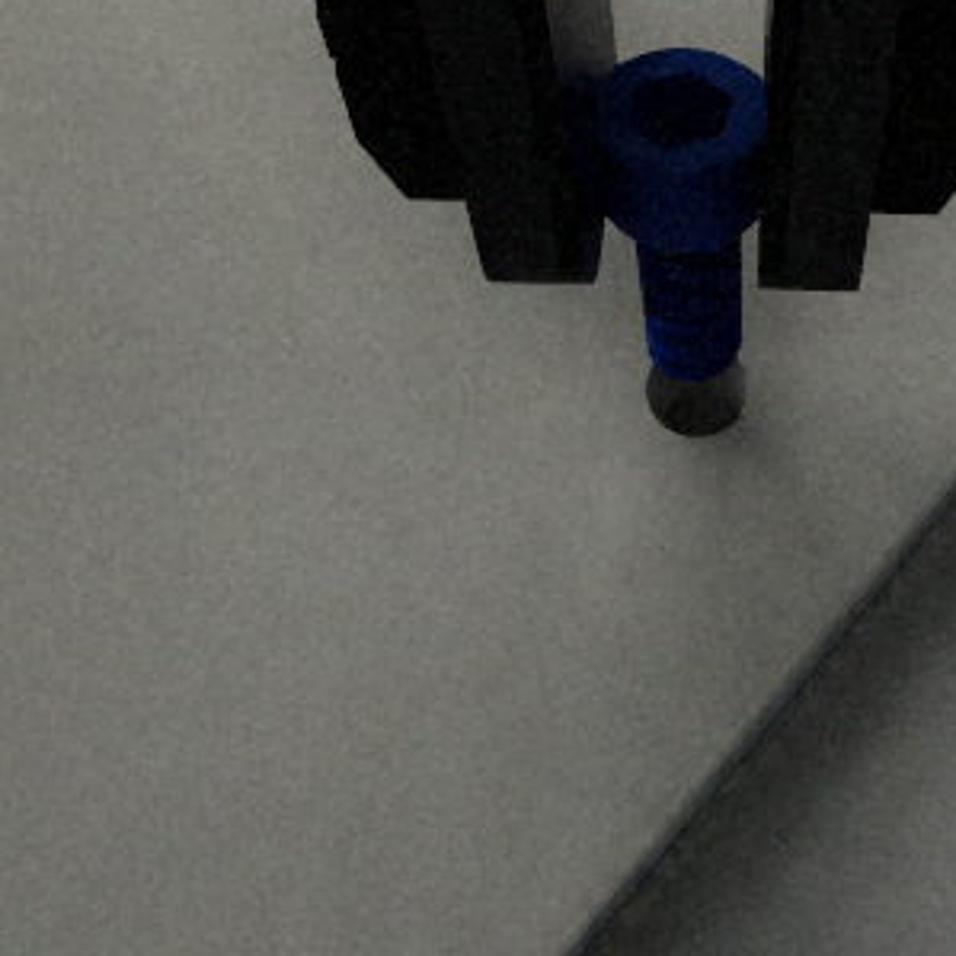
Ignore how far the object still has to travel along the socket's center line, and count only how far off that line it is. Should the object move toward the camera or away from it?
toward

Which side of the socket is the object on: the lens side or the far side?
the far side

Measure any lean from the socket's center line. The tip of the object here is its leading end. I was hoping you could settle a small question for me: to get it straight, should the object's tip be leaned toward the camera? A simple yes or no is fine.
No

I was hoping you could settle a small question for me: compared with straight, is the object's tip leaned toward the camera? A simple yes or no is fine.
Yes
